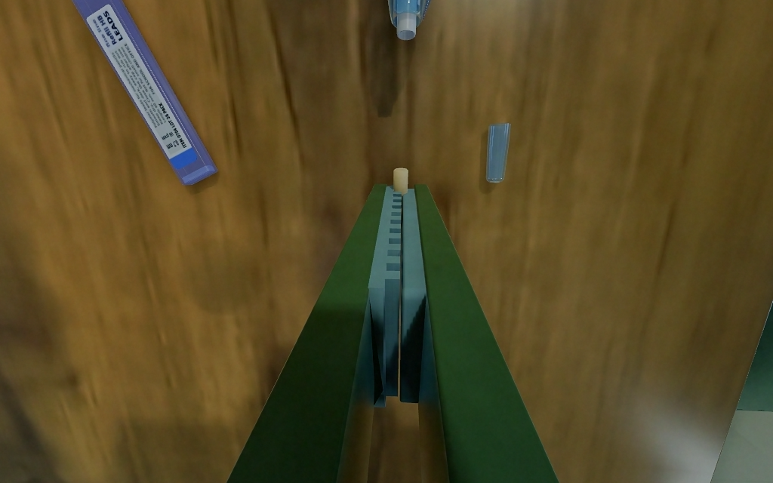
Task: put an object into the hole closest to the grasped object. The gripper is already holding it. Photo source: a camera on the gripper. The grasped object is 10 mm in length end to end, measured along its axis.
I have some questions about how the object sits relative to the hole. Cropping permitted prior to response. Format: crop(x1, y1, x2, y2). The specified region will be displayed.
crop(280, 0, 530, 250)
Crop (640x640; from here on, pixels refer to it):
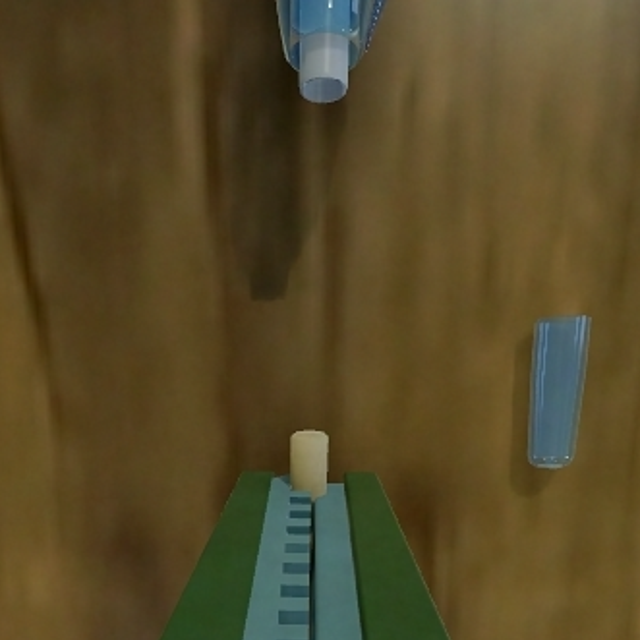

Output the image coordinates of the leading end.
(309, 434)

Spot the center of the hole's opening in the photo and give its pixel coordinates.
(323, 90)

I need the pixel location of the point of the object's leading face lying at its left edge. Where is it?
(290, 434)

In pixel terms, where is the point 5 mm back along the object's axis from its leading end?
(308, 484)

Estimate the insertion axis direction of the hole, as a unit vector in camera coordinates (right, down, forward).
[0.01, -0.99, -0.15]

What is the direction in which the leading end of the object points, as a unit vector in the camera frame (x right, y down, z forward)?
[-0.01, -0.89, -0.46]

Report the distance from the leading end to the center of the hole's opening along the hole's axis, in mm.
30 mm

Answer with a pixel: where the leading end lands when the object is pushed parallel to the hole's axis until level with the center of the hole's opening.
(314, 95)

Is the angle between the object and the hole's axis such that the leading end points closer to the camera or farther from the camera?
Closer

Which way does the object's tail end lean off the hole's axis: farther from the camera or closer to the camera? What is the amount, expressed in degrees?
Farther, 18.8°

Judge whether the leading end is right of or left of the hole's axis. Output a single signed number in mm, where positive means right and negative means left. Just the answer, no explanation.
-1

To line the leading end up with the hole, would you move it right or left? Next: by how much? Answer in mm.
Right, 1 mm

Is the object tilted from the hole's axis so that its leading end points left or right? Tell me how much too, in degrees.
Right, 0.3°

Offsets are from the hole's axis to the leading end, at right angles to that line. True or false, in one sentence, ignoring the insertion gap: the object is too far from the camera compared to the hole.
True, it is too far from the camera.

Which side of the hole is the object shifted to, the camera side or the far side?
The far side, 1 mm.
